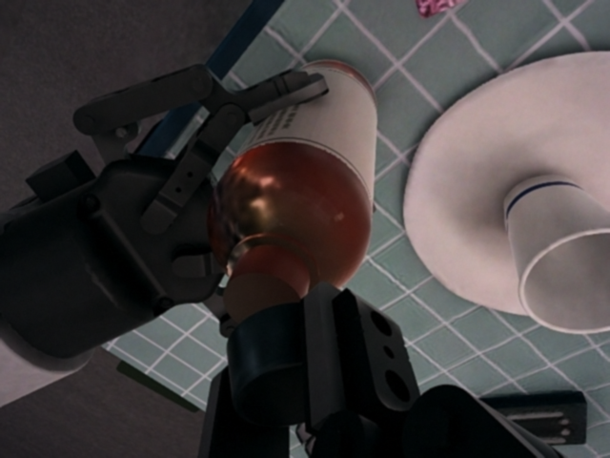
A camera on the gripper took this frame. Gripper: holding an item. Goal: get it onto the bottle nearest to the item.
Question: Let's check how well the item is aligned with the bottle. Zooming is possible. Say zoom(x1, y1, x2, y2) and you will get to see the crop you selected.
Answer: zoom(160, 188, 430, 458)
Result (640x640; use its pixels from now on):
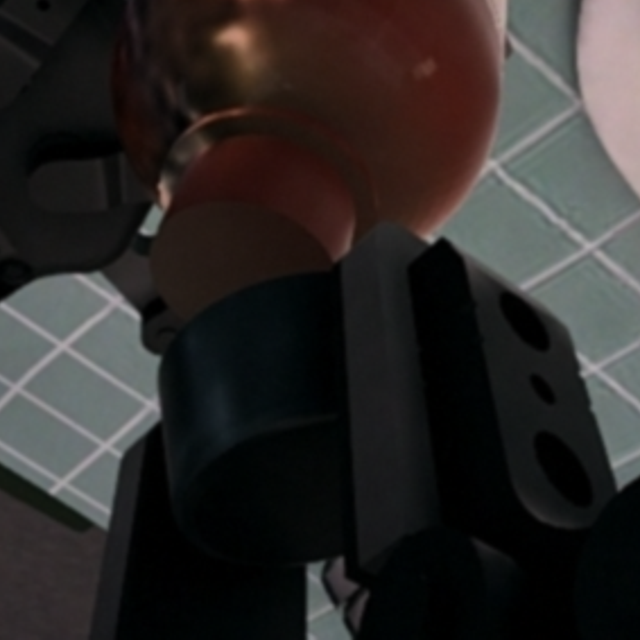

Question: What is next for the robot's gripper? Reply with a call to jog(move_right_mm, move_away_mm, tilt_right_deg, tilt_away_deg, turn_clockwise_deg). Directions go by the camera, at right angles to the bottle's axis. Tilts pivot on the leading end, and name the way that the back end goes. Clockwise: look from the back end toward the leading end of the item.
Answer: jog(-8.9, 7.2, -22, -3, 0)

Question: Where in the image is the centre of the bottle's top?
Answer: [243, 277]

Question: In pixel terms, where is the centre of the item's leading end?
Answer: [296, 361]

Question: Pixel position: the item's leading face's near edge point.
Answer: [329, 269]

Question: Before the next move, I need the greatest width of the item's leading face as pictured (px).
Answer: 278

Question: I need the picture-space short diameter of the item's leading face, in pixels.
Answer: 161

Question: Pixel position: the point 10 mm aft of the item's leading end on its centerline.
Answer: [313, 440]

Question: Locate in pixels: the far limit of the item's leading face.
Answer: [267, 439]

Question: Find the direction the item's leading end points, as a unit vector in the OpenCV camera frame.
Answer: [-0.21, -0.64, 0.74]

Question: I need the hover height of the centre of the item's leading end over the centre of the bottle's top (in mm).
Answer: 17

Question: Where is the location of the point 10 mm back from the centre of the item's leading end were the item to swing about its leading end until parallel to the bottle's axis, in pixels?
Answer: [277, 433]

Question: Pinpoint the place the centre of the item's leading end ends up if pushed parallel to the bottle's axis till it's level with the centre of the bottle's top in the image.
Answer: [322, 258]
